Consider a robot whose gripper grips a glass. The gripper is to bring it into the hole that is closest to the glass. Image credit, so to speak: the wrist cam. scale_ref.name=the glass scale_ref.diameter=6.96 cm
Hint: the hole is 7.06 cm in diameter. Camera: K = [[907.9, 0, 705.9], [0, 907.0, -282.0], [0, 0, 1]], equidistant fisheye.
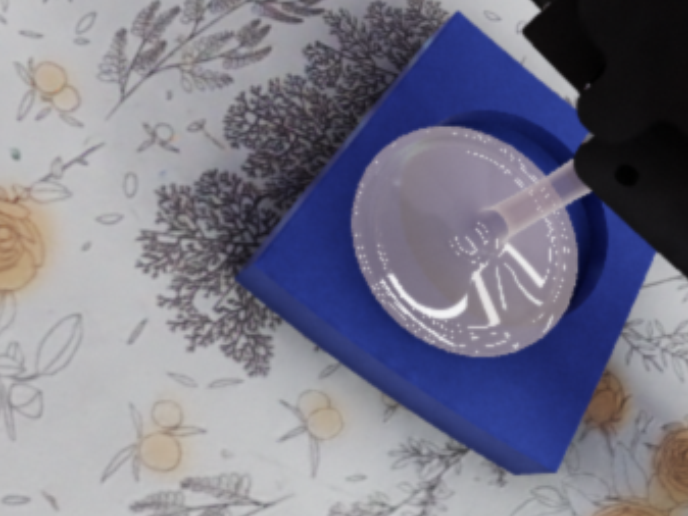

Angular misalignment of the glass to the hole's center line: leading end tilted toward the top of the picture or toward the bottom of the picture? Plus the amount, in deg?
0°

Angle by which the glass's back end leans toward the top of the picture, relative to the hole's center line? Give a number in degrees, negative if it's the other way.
0

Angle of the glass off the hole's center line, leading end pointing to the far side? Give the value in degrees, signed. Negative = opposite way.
0

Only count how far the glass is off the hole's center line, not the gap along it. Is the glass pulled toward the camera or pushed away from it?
pulled

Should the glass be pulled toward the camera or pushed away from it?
pushed

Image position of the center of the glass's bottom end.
(467, 239)

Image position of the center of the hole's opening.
(508, 215)

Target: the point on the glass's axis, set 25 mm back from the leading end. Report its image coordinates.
(507, 217)

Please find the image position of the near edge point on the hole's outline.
(417, 262)

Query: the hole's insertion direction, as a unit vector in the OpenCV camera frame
[-0.61, 0.64, 0.47]

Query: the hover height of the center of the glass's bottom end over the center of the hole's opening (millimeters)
6 mm

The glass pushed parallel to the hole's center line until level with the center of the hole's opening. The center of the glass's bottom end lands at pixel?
(458, 244)

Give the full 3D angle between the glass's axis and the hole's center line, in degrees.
0°
